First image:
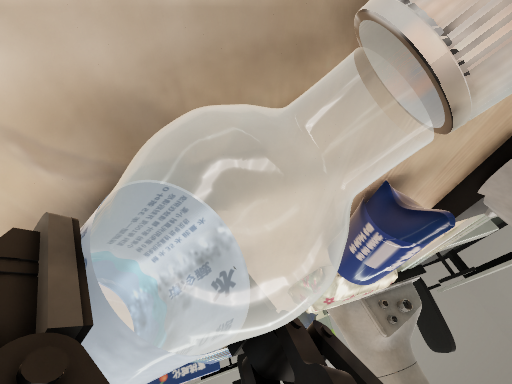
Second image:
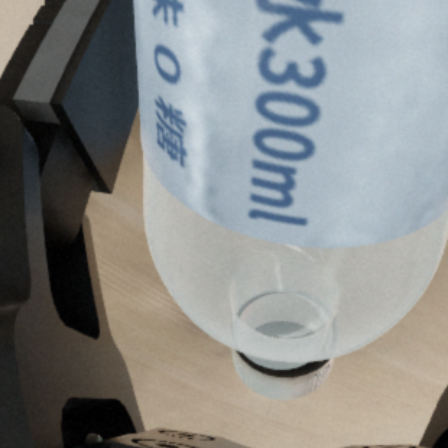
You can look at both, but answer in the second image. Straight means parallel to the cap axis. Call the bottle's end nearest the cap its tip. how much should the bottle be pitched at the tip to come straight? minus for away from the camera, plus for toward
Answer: +3°
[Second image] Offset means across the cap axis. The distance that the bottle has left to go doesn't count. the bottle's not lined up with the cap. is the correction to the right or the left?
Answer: to the right
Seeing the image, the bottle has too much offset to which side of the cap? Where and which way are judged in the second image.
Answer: The left
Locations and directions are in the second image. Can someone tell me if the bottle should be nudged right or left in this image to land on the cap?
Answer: It should be nudged right.
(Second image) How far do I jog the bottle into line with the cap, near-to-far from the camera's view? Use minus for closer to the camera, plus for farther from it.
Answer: +2 mm
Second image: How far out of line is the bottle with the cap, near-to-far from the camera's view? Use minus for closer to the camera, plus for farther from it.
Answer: -2 mm
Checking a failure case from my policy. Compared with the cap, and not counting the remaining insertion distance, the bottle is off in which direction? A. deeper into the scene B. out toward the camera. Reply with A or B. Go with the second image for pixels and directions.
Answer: B
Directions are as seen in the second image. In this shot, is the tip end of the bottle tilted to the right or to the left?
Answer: It's tilted to the left.
